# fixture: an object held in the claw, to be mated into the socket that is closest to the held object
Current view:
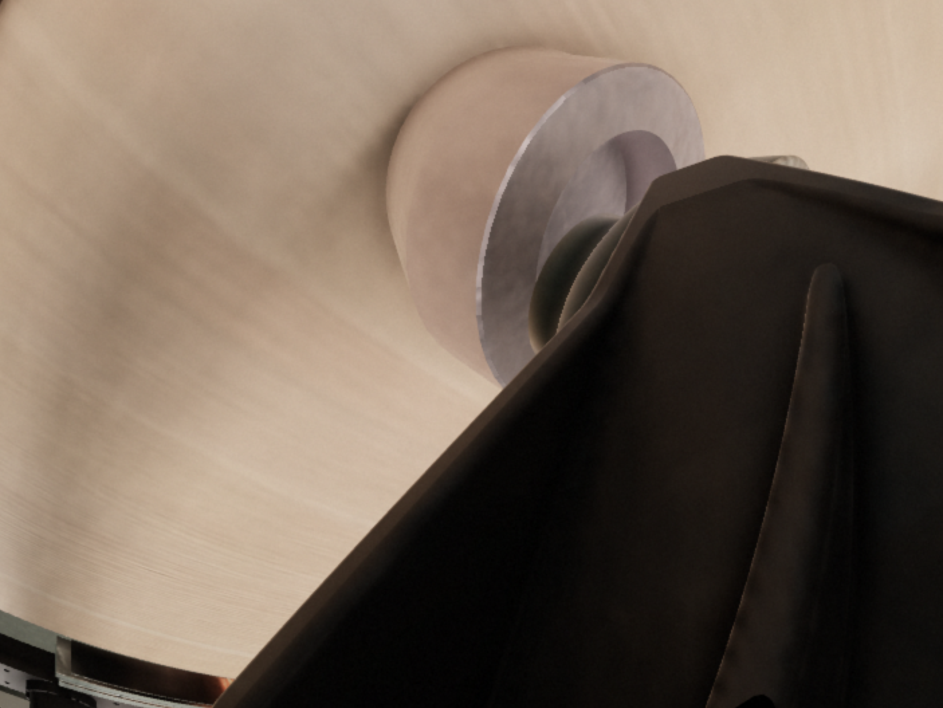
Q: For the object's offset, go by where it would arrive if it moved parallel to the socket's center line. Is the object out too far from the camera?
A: No
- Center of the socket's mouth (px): (619, 246)
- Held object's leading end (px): (587, 292)
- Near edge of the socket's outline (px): (551, 212)
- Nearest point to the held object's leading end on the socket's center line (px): (671, 266)
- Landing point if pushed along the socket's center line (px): (529, 265)
